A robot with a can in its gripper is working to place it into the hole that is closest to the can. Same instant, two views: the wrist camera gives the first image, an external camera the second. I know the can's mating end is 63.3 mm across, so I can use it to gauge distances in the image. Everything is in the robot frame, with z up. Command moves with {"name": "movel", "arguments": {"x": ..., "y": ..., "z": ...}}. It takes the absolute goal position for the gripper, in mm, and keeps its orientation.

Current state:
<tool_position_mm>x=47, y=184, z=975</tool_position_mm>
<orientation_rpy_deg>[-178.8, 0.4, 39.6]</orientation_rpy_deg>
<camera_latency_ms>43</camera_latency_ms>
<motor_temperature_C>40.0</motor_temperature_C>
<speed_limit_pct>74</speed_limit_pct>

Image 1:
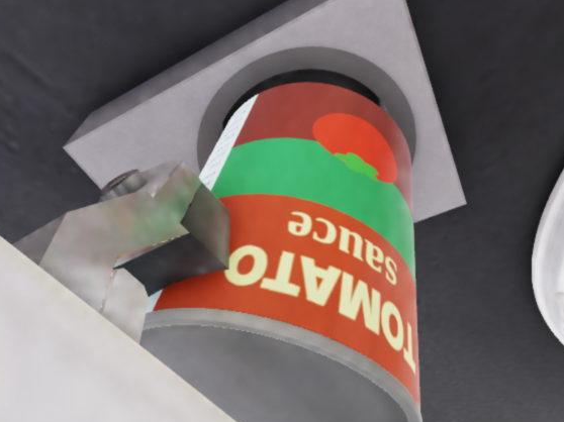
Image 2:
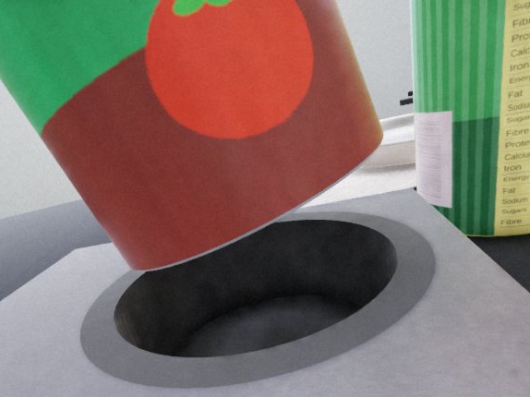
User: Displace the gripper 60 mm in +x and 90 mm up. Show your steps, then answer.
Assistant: Now at x=47, y=184, z=975
Move by x=60, y=0, z=90
x: 47 + 60 = 107
y: 184 + 0 = 184
z: 975 + 90 = 1065
Answer: {"name": "movel", "arguments": {"x": 107, "y": 184, "z": 1065}}
